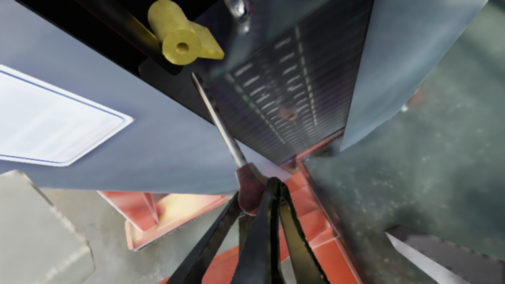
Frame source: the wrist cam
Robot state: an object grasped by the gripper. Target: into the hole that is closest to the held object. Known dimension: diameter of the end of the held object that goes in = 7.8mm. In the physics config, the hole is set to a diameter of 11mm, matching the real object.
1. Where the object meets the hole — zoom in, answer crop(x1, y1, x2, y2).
crop(140, 0, 240, 100)
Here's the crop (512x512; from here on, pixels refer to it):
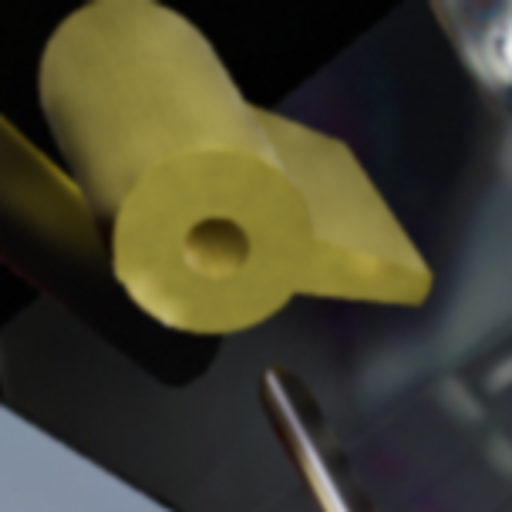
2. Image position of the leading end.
(272, 374)
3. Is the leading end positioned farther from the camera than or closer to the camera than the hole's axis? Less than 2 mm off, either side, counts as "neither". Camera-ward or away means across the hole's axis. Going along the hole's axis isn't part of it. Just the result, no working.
neither
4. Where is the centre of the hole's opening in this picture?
(217, 248)
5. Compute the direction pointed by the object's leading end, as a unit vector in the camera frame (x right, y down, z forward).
[-0.48, -0.83, 0.28]
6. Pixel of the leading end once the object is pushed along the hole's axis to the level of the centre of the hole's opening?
(211, 256)
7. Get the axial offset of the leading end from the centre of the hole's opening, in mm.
31.6
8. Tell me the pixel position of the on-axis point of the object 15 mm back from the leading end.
(310, 445)
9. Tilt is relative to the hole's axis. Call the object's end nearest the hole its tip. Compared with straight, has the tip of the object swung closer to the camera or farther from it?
closer
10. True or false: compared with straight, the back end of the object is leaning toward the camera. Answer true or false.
false
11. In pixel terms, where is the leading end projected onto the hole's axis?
(279, 366)
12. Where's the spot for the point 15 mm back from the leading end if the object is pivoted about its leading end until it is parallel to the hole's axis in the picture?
(305, 437)
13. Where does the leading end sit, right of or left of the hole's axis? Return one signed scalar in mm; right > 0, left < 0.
-1.5
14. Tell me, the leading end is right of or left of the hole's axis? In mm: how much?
1.5 mm left
